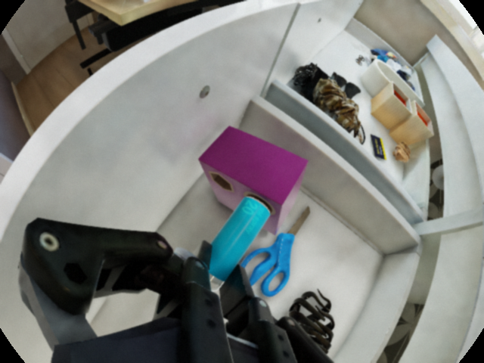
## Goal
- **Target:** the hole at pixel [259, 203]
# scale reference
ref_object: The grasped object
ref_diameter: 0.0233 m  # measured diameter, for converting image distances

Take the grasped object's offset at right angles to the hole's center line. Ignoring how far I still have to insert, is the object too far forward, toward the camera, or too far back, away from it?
It's too far forward.
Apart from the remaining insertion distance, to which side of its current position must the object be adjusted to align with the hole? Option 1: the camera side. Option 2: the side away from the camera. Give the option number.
2
